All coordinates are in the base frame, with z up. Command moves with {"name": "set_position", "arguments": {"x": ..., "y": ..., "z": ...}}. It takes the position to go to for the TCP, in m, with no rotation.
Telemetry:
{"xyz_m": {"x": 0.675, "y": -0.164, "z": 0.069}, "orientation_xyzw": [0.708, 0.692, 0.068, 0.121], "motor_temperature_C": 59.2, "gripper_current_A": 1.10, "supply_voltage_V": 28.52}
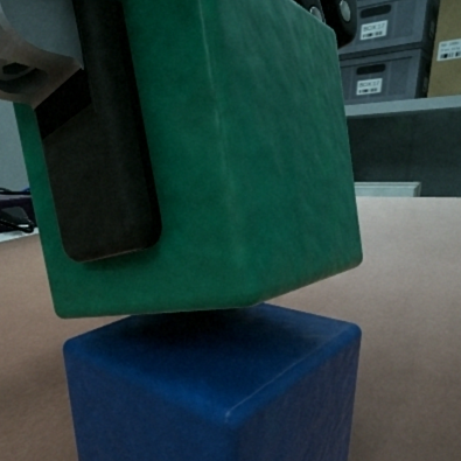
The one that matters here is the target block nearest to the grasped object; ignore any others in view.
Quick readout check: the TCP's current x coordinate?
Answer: 0.675 m

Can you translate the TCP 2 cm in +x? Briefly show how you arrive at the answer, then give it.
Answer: Now at {"x": 0.675, "y": -0.164, "z": 0.069}
Move by {"x": 0.020, "y": 0.000, "z": 0.000}
x: 0.675 + 0.020 = 0.695
y: -0.164 + 0.000 = -0.164
z: 0.069 + 0.000 = 0.069
So: {"name": "set_position", "arguments": {"x": 0.695, "y": -0.164, "z": 0.069}}

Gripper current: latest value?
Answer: 1.10 A
